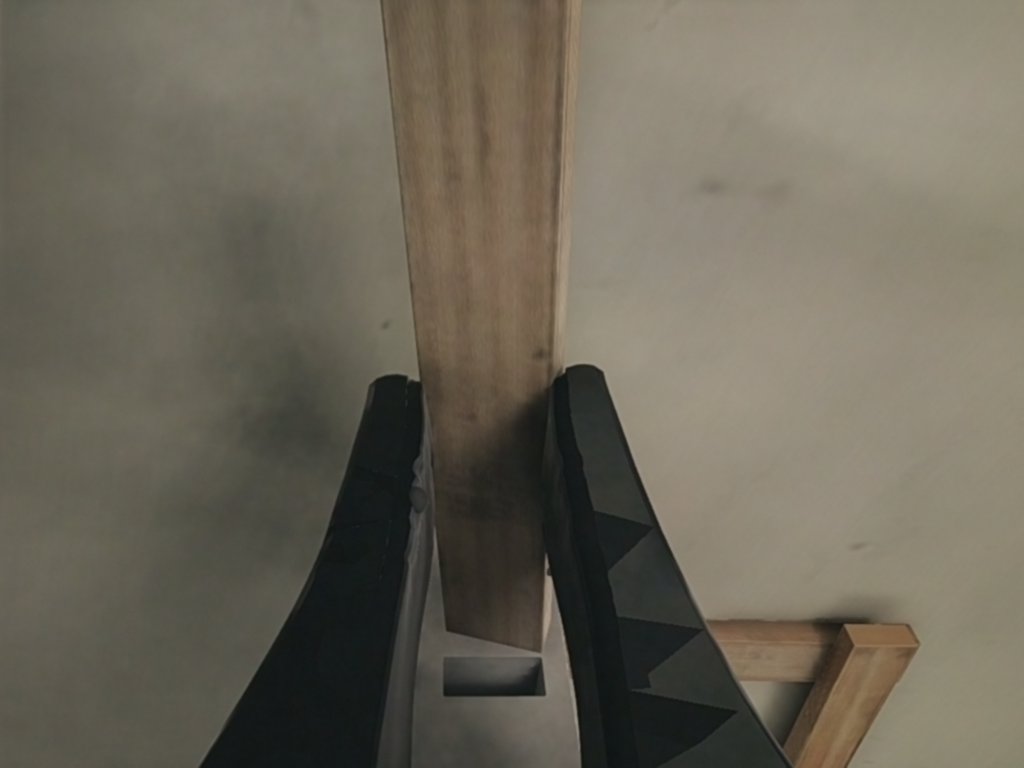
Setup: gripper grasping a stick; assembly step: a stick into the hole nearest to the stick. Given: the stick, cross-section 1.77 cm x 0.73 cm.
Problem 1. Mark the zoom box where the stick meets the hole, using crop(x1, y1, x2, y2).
crop(240, 288, 720, 768)
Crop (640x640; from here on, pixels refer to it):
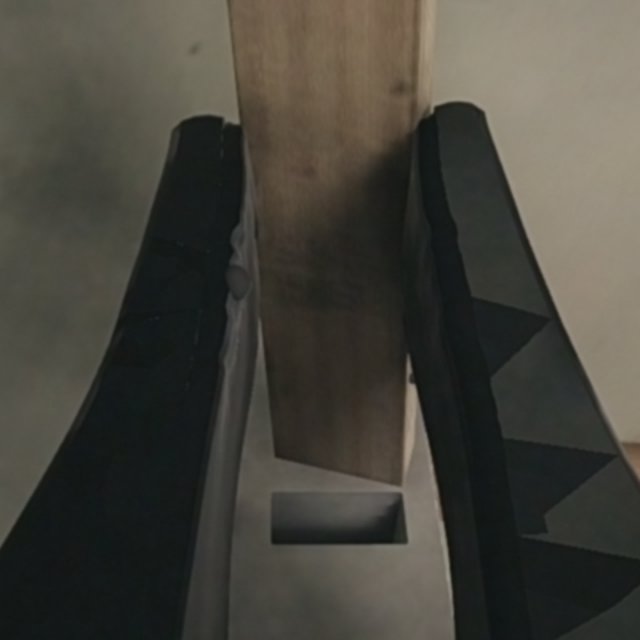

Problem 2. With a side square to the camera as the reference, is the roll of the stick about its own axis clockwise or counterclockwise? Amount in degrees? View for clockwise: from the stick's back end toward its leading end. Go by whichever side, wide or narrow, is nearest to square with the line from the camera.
16.0° clockwise

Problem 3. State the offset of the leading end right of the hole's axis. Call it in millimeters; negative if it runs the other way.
-0.4

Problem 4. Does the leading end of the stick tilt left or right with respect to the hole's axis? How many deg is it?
5.0° right

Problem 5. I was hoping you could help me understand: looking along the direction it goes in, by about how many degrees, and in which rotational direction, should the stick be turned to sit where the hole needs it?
17.8° counterclockwise

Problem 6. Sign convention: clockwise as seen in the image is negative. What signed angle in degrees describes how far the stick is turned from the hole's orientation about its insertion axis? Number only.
-17.8

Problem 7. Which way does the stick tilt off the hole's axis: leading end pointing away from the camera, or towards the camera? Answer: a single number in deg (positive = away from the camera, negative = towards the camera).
+8.2

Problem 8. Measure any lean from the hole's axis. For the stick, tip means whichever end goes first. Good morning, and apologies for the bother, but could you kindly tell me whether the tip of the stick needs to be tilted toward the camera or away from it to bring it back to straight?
Toward

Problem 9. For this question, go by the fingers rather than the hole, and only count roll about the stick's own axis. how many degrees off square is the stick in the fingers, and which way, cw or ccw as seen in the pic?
16.1° cw

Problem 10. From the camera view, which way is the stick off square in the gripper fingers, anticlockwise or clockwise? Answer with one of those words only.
clockwise
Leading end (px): (344, 450)
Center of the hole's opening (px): (338, 517)
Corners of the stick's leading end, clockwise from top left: (289, 414), (414, 441), (403, 489), (273, 459)
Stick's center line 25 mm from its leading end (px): (341, 334)
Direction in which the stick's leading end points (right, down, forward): [0.00, 0.75, 0.66]
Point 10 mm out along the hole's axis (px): (344, 471)
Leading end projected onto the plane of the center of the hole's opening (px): (335, 517)
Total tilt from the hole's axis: 9.6°
